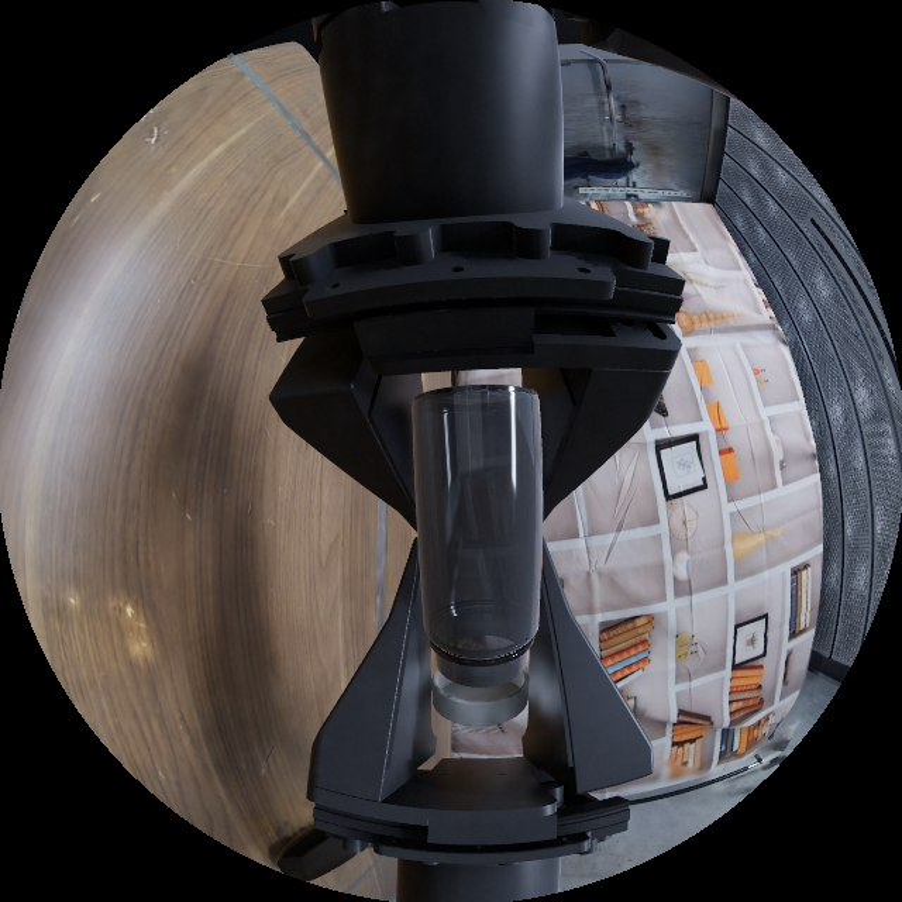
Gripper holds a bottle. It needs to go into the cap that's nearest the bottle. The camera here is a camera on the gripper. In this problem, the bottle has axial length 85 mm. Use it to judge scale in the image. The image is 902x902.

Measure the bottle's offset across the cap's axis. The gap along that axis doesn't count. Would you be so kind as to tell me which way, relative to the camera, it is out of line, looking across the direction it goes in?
Toward the camera
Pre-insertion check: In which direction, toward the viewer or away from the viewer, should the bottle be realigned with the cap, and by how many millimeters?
Away from the viewer, 6.6 mm
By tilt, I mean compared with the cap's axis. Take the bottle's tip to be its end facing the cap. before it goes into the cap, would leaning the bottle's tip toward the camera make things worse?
no
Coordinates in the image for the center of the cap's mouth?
[480, 677]
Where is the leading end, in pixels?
[481, 658]
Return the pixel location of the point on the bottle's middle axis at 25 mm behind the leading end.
[481, 596]
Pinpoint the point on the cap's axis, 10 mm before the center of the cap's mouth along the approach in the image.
[480, 654]
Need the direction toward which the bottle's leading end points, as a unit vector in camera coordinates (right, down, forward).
[0.04, 1.00, 0.00]
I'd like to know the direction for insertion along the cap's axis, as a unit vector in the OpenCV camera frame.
[0.02, 0.98, -0.19]
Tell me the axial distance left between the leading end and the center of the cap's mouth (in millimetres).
11.6
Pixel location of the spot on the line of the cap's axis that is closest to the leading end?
[480, 650]
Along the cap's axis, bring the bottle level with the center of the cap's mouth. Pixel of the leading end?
[481, 686]
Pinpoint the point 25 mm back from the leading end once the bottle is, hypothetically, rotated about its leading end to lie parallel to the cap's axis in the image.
[481, 591]
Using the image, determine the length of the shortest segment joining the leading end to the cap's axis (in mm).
6.7
